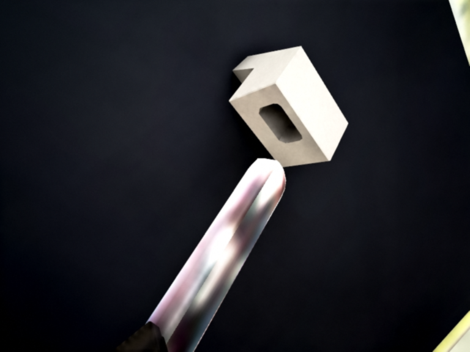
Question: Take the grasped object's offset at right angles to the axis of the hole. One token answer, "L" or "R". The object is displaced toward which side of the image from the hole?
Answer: R
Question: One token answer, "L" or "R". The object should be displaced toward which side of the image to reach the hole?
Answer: L
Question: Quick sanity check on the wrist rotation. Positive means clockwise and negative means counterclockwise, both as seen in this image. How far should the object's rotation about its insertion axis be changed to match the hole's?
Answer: -20°
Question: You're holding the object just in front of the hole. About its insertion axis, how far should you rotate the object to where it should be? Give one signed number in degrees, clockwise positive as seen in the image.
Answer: -20°
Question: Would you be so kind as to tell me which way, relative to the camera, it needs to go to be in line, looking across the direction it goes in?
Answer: Away from the camera
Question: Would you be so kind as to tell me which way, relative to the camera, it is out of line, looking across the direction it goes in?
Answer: Toward the camera
